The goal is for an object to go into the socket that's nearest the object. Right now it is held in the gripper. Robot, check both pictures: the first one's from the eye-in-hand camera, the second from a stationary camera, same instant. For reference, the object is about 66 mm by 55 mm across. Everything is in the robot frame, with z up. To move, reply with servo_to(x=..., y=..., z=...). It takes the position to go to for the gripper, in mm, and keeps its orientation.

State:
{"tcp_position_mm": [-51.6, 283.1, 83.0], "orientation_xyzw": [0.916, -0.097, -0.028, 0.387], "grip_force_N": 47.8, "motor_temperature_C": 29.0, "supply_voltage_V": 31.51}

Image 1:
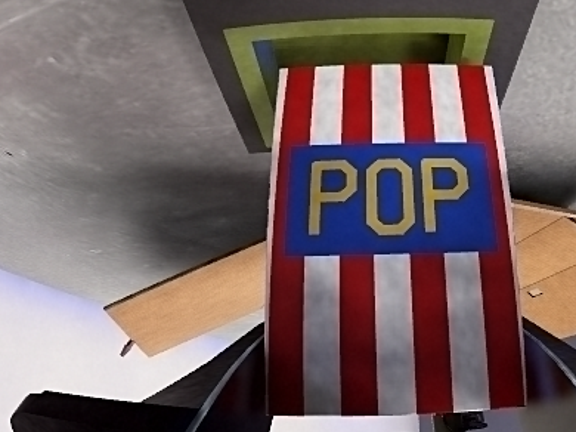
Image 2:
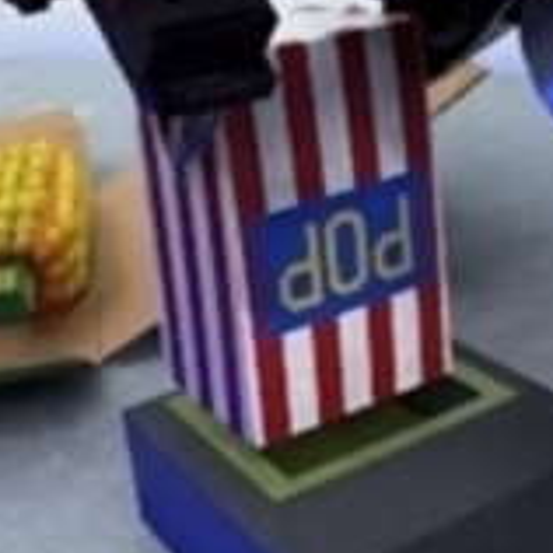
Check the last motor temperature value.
29.0 C
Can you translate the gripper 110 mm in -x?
servo_to(x=-161.6, y=283.1, z=83.0)
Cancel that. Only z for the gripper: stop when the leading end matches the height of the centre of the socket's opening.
servo_to(x=-51.6, y=283.1, z=73.1)
